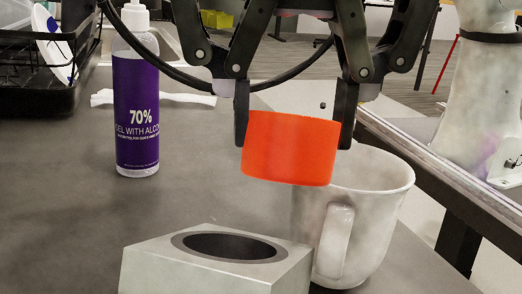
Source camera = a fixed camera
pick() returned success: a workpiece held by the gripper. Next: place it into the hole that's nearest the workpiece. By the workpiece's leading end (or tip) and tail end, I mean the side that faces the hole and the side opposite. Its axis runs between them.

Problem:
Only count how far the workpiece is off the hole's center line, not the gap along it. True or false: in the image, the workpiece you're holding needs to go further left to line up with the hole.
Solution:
True
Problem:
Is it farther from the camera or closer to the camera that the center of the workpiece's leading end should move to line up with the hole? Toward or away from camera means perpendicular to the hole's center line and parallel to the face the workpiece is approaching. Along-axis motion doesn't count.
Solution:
Farther
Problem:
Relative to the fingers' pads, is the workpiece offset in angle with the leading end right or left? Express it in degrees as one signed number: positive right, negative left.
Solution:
-7
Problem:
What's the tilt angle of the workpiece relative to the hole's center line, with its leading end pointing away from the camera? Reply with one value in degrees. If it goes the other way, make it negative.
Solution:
0
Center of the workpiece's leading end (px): (284, 179)
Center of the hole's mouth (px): (230, 245)
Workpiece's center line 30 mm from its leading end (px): (292, 126)
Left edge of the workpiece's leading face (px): (240, 173)
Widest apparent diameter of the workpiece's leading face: 89 px
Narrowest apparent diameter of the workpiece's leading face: 8 px
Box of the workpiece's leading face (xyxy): [240, 172, 328, 187]
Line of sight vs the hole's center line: 76 deg
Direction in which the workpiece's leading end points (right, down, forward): [-0.14, 0.99, 0.02]
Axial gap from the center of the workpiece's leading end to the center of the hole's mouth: 44 mm
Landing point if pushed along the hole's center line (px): (274, 257)
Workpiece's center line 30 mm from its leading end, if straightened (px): (291, 126)
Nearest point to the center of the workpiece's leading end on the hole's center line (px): (240, 171)
